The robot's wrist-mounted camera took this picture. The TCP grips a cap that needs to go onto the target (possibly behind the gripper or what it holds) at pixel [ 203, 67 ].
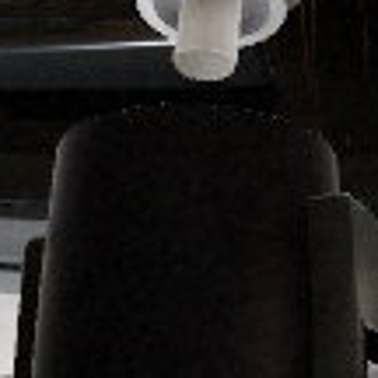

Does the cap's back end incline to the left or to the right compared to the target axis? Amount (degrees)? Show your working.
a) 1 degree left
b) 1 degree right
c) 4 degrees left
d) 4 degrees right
Leading end at (196, 167)
30 mm back along its center line: (190, 327)
If it were straight, that would be at (178, 326)
The difference has a component of 11.8 px to the right
At about 5.98 px/mm, that's 11.8 / 5.98 = 2.0 mm
Its back end leans asin(2.0 / 30) = 4° that way, so its leading end points to the left
So: d

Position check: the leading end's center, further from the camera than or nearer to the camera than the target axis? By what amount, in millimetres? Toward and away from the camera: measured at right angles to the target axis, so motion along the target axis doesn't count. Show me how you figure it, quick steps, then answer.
Leading end at (196, 167), target at (203, 67)
Gap along the axis ≈ 17.7 mm
Pushed straight on, it lands at (205, 84)
Its miss has a component of 16.8 px further from the camera
Scale that way ≈ 2.62 px/mm
Offset = 16.8 / 2.62 = 6.4 mm
So: 6.4 mm further

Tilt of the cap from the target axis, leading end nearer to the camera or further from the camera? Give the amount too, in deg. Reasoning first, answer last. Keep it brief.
If it were straight, the cap would be seen about 67° from end-on
It's seen about 68° from end-on
Its back end leans 68 - 67 = 1° further from the camera, so its leading end points nearer to the camera
So: 1 degree nearer

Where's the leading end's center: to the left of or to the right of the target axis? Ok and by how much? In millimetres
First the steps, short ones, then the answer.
Leading end at (196, 167), target at (203, 67)
Gap along the axis ≈ 17.7 mm
Pushed straight on, it lands at (205, 84)
Its miss has a component of 3.9 px to the right
Scale that way ≈ 5.19 px/mm
Offset = 3.9 / 5.19 = 0.8 mm
So: 0.8 mm right
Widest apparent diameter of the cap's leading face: 278 px
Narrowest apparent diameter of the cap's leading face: 107 px
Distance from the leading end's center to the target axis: 6.5 mm
